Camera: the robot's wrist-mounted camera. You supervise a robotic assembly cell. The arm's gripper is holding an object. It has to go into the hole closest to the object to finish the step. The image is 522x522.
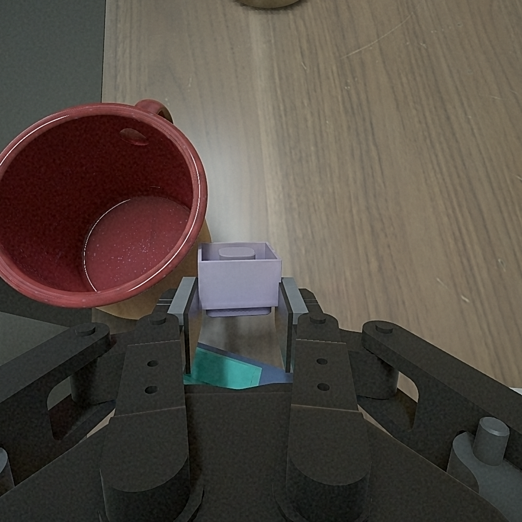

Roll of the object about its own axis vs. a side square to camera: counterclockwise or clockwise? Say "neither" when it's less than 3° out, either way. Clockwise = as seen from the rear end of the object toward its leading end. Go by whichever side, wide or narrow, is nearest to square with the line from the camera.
counterclockwise

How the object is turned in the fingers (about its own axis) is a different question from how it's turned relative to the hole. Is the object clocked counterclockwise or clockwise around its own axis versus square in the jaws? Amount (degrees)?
counterclockwise, 6°

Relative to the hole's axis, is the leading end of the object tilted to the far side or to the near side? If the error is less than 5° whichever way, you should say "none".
far side

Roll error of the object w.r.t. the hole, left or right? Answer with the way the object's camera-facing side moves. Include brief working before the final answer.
Across its leading end, its midline runs from (205, 305) to (267, 302)
Matched to the hole, that would run from (206, 301) to (267, 305)
So it's rolled about 16° right
So: right

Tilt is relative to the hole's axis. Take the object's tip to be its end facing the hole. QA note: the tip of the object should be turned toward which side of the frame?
Left

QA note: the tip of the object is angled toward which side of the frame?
Right

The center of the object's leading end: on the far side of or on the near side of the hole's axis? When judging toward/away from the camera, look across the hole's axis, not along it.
far side

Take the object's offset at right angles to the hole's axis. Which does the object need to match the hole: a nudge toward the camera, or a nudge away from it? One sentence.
It needs a nudge toward the camera.
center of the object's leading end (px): (236, 303)
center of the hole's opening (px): (215, 371)
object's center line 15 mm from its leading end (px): (236, 270)
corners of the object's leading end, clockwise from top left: (205, 294), (262, 291), (272, 314), (206, 318)
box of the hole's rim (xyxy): [168, 347, 255, 400]
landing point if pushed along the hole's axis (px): (217, 369)
